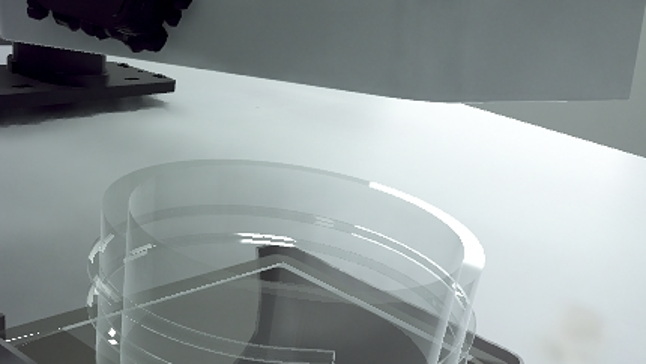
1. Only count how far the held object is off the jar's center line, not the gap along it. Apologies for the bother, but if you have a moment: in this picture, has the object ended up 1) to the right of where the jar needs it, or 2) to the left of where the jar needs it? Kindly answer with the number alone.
1
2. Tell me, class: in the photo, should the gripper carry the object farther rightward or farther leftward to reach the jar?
It should carry it farther leftward.
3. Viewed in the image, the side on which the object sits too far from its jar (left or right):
Right
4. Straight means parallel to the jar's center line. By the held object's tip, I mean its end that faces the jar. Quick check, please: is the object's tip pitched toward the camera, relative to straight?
Yes
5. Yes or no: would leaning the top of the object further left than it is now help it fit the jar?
no
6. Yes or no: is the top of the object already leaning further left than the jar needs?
yes
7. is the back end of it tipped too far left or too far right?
left
